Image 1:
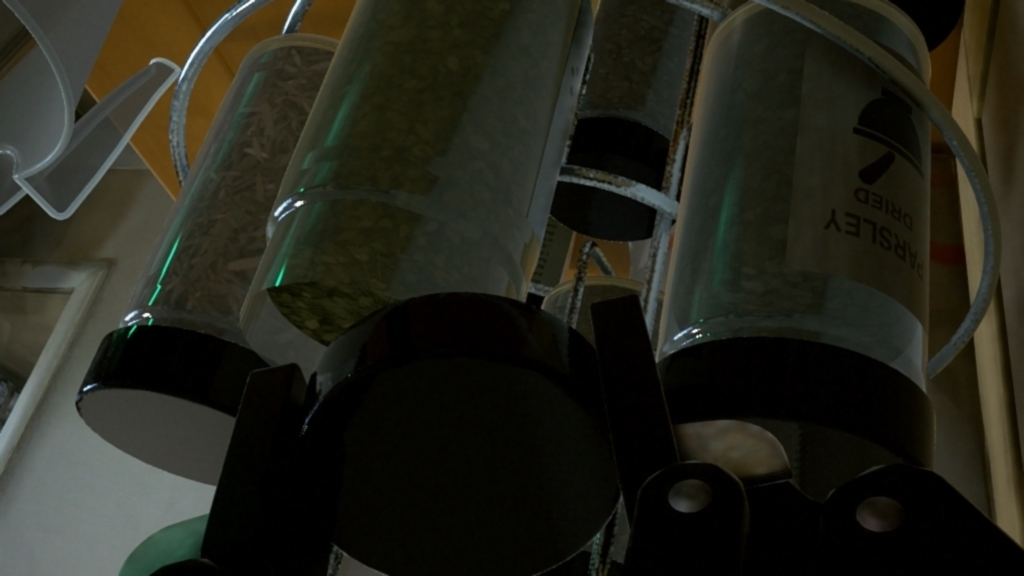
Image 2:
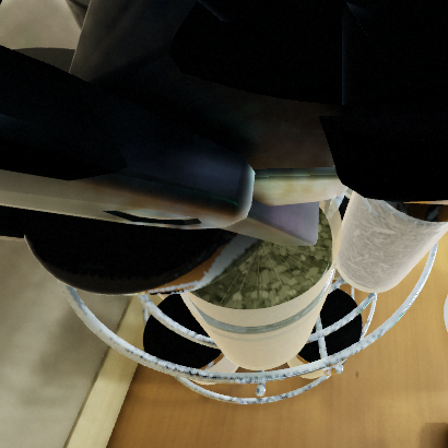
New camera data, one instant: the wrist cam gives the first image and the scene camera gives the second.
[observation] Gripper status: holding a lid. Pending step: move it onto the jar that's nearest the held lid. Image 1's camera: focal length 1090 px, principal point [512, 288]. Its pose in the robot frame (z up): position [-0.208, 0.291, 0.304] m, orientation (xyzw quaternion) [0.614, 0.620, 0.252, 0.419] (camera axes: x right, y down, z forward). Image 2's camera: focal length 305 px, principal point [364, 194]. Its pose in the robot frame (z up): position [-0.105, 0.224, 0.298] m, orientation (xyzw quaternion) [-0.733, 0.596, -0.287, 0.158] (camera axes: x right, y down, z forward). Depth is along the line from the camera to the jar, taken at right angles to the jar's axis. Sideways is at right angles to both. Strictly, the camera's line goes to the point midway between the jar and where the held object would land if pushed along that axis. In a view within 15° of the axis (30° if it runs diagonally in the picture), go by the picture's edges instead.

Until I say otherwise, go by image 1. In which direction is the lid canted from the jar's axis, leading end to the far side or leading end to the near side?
Far side

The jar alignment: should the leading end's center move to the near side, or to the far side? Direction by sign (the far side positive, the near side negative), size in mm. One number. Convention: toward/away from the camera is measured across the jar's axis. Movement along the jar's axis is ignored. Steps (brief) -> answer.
Image 1: leading end at [462, 418], jar at [381, 313]
Image 2: leading end at [185, 184], jar at [260, 238]
Let g be the gap along the axis, d the offset away from image 1's camera, and s the offset to the right in image 1
s ≈ 15.9 mm
In image 1 it looks 10.9 mm out along the axis: 0.88 g + 0.47 d - 0.03 s = 10.9
In image 2 it looks -14.4 mm across the axis (right is positive): 0.64 d - 0.77 s = -14.4
Solving: g = 14.7 mm, d = -3.4 mm
So: +3.4

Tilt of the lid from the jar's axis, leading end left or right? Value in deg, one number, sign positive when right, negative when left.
-8
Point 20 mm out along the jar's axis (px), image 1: [343, 429]
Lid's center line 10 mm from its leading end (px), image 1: [460, 467]
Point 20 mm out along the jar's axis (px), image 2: [257, 193]
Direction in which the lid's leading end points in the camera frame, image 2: [0.08, 0.29, 0.95]
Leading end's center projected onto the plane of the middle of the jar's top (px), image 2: [198, 218]
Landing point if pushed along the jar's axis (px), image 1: [484, 332]
